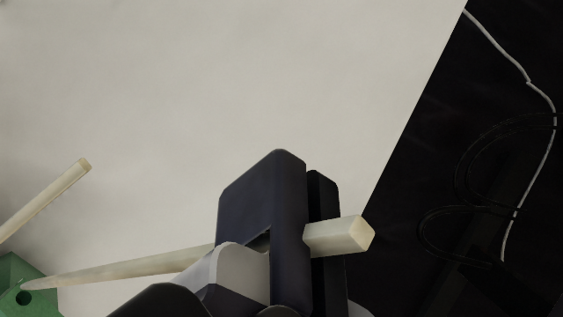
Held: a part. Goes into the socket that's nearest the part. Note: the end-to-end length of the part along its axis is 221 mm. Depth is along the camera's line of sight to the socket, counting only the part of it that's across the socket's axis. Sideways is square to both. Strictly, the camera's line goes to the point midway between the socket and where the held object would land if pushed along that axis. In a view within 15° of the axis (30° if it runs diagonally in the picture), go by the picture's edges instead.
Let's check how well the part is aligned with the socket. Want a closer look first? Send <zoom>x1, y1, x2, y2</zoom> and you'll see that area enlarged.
<zoom>0, 217, 100, 317</zoom>
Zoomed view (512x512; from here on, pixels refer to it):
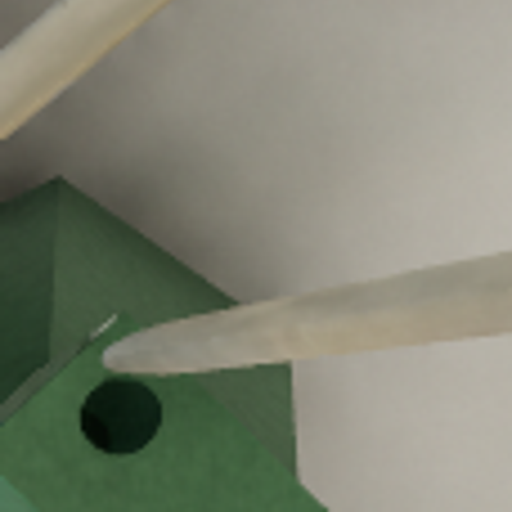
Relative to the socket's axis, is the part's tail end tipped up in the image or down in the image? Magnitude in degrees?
down, 6°
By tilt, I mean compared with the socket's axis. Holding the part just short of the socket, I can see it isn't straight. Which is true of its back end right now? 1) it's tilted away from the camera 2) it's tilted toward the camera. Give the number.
2
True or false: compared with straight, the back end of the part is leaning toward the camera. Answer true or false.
true
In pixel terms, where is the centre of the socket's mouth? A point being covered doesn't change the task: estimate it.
[121, 416]
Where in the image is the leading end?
[114, 357]
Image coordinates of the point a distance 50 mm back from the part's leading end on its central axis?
[282, 330]
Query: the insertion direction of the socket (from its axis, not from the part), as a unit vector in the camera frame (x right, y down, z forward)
[-0.59, 0.33, 0.74]
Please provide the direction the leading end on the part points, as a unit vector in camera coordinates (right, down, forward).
[-0.60, 0.21, 0.77]
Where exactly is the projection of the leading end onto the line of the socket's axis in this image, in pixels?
[121, 415]
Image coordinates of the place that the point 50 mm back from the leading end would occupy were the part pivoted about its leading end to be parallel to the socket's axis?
[283, 252]
